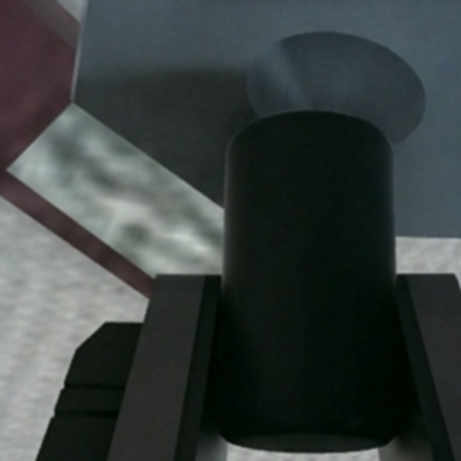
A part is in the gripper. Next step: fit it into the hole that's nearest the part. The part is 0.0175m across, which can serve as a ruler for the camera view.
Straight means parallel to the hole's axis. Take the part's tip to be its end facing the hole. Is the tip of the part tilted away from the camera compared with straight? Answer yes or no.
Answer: no
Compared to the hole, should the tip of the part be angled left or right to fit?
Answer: Right.
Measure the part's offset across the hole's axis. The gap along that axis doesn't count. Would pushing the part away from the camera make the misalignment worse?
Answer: Yes
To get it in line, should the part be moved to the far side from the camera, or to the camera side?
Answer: To the camera side, 5.0 mm.
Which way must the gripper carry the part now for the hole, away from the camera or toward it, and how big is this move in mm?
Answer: Toward the camera, 5.0 mm.
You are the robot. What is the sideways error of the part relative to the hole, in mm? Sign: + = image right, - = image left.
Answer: -1.6 mm
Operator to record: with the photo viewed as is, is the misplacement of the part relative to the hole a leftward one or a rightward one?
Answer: Leftward
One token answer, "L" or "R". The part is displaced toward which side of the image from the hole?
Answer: L
